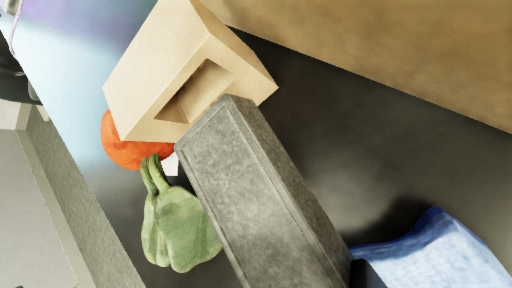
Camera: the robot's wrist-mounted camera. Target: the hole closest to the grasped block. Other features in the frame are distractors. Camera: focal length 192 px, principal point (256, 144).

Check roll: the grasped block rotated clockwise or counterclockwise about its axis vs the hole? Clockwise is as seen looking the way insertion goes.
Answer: counterclockwise

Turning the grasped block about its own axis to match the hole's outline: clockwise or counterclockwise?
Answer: clockwise

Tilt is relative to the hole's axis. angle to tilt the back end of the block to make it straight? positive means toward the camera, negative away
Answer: +4°

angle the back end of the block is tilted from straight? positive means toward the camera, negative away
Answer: -4°

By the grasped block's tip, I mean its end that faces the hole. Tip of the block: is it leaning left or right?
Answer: Left.

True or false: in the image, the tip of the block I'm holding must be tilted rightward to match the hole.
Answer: True

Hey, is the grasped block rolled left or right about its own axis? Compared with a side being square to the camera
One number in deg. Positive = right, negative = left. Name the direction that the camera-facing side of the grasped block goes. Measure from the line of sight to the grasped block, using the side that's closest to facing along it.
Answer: -34

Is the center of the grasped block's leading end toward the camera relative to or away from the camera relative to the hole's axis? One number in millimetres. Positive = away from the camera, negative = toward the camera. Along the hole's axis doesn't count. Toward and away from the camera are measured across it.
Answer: -2
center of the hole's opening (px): (196, 97)
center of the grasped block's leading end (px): (212, 121)
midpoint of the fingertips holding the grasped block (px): (318, 277)
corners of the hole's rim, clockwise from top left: (206, 57), (237, 76), (189, 124), (152, 118)
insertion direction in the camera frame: [-0.49, -0.83, 0.29]
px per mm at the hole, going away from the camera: 0.9
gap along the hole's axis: 23 mm
